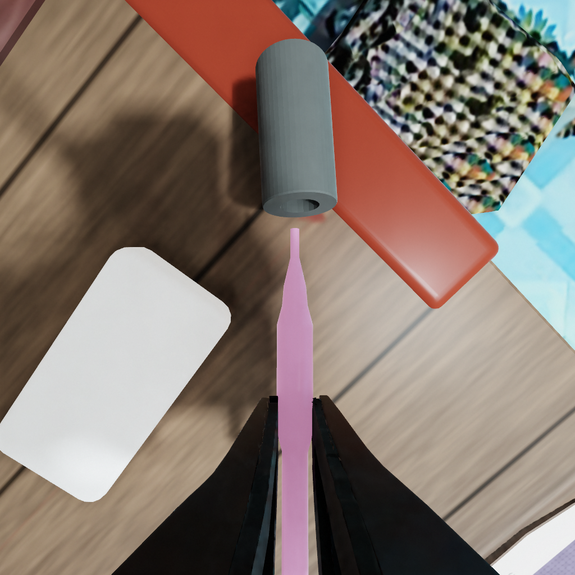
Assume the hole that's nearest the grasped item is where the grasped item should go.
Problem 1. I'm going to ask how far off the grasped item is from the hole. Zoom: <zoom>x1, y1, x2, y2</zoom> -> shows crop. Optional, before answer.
<zoom>170, 130, 400, 360</zoom>
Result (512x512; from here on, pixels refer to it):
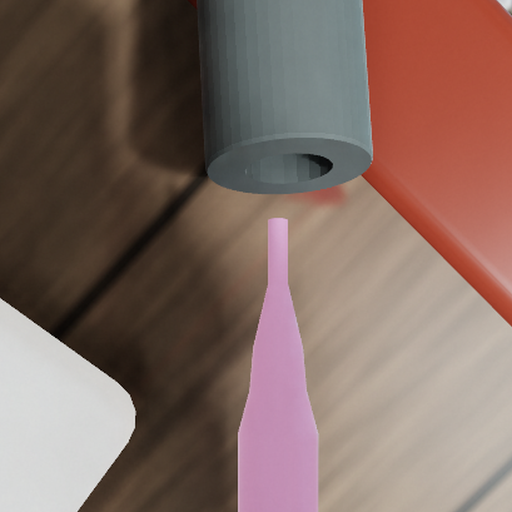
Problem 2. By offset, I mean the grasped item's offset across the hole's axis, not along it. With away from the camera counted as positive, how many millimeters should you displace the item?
4.8 mm
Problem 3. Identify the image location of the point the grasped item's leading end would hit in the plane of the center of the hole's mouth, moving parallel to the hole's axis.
(274, 159)
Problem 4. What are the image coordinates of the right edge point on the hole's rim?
(333, 166)
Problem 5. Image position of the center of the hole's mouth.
(289, 169)
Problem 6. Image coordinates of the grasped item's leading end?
(278, 220)
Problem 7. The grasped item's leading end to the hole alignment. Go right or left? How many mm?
Right, 2.0 mm
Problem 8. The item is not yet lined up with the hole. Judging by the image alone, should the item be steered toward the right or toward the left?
Toward the right
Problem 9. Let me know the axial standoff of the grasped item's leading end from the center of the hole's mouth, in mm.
8.9 mm
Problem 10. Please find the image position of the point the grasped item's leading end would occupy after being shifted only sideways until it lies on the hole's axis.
(292, 227)
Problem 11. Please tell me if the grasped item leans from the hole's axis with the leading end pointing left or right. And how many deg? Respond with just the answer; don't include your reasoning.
Right, 3°
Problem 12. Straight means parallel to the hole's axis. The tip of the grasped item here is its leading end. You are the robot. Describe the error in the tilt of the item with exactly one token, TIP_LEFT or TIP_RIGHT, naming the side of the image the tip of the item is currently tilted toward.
TIP_RIGHT
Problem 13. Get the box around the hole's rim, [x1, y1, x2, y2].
[245, 153, 332, 183]
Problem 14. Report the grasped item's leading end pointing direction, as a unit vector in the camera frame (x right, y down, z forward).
[0.00, -1.00, 0.05]
